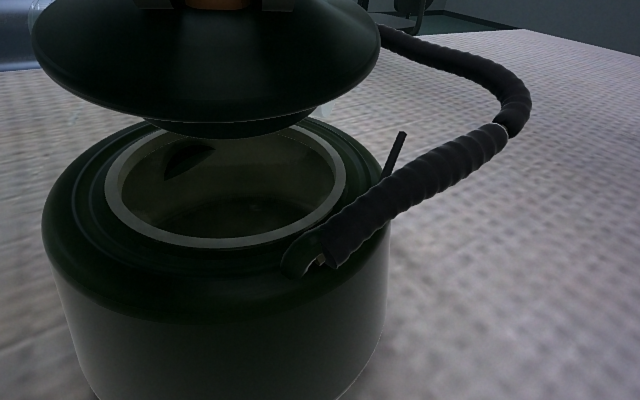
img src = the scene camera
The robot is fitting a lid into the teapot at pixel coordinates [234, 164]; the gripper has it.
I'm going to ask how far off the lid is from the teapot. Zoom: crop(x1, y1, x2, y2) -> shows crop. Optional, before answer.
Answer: crop(40, 0, 430, 390)
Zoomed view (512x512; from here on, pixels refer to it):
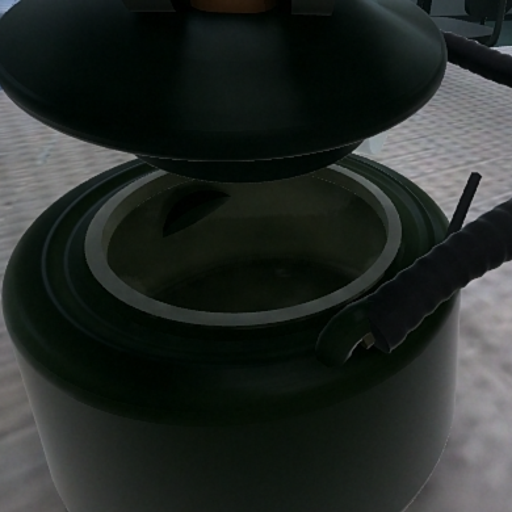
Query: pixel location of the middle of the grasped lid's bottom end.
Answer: (250, 105)
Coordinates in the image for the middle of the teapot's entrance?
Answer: (254, 215)
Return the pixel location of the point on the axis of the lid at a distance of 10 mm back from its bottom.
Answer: (242, 43)
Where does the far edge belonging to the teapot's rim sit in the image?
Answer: (249, 156)
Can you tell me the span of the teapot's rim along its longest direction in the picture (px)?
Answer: 287
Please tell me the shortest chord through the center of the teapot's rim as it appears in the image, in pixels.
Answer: 155
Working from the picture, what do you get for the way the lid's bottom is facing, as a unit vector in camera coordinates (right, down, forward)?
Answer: [-0.09, 0.66, 0.75]
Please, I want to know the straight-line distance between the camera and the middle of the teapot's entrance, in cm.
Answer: 8.9 cm
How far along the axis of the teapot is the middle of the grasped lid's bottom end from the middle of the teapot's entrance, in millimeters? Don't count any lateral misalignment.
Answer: 21.8 mm
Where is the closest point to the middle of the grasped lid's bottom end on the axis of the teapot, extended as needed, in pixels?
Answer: (244, 105)
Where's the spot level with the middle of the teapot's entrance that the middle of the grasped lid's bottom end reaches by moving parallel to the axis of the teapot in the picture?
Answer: (259, 215)
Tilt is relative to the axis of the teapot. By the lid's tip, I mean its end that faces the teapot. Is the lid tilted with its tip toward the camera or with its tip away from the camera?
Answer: It's tilted 10° with its tip away from the camera.
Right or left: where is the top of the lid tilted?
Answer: left
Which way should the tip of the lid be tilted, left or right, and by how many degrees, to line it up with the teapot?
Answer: Left, 2 degrees
